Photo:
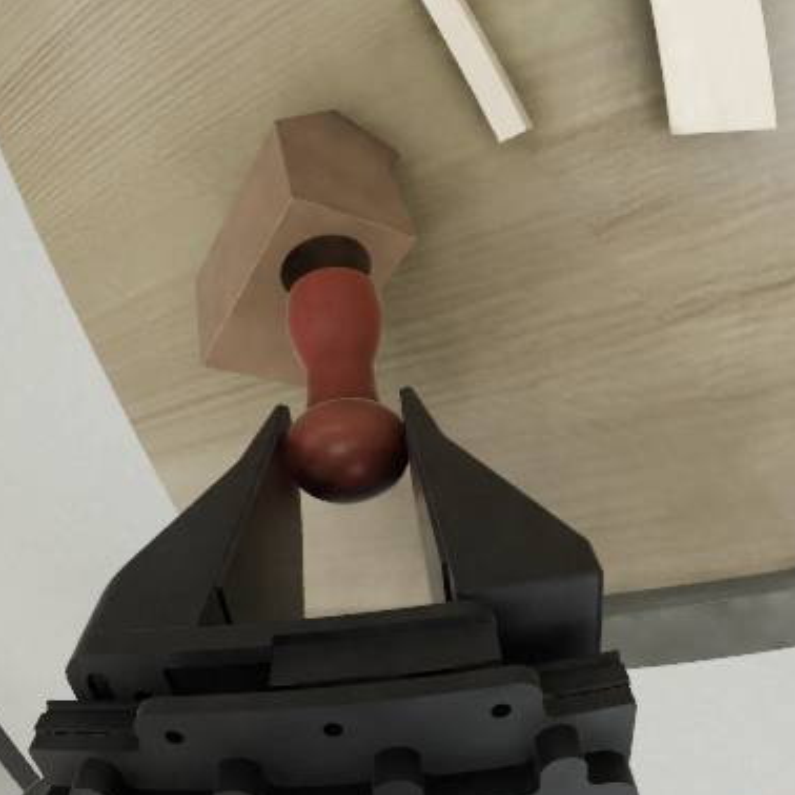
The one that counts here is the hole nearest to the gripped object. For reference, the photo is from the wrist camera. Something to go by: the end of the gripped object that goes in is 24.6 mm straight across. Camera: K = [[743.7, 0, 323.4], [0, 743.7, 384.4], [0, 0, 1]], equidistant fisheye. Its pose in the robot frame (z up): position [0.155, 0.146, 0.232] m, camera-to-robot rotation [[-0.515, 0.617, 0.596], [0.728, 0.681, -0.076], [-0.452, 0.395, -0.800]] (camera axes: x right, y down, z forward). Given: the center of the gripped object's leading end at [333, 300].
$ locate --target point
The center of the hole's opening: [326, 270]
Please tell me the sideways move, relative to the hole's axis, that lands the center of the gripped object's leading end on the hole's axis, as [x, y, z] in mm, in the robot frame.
[2.7, 1.8, -1.7]
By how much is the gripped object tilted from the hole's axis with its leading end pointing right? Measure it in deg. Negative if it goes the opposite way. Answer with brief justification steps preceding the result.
Leading end at [333, 300]
50 mm back along its center line: [348, 462]
If it were straight, that would be at [371, 457]
The difference has a component of 24.0 px left
At about 4.65 px/mm, that's 24.0 / 4.65 = 5.2 mm
Its rear end leans asin(5.2 / 50) = 6° that way, so its leading end points right
So: 6
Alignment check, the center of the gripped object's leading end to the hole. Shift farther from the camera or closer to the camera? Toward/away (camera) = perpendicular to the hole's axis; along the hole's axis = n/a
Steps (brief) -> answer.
Leading end at [333, 300], hole at [326, 270]
Gap along the axis ≈ 15.9 mm
Pushed straight in, it lands at [323, 261]
Its miss has a component of 10.0 px closer to the camera
Scale that way ≈ 2.73 px/mm
Offset = 10.0 / 2.73 = 3.7 mm
So: farther
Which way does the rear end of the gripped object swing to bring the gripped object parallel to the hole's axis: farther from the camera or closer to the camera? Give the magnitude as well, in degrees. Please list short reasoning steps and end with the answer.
Leading end at [333, 300]
50 mm back along its center line: [348, 462]
If it were straight, that would be at [371, 457]
The difference has a component of 0.0 px farther from the camera
At about 2.57 px/mm, that's 0.0 / 2.57 = 0.0 mm
Its rear end leans asin(0.0 / 50) = 0° that way
So: 0°
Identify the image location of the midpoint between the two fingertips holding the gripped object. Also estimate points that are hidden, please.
[351, 419]
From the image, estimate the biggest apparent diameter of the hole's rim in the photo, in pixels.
92 px
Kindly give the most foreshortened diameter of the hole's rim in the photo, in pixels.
68 px
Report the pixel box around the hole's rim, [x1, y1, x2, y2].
[280, 234, 371, 304]
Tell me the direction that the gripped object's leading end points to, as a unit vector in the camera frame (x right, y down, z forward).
[-0.06, -0.77, 0.63]
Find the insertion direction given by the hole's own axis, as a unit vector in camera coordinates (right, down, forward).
[-0.16, -0.75, 0.64]
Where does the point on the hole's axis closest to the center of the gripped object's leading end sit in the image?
[335, 309]
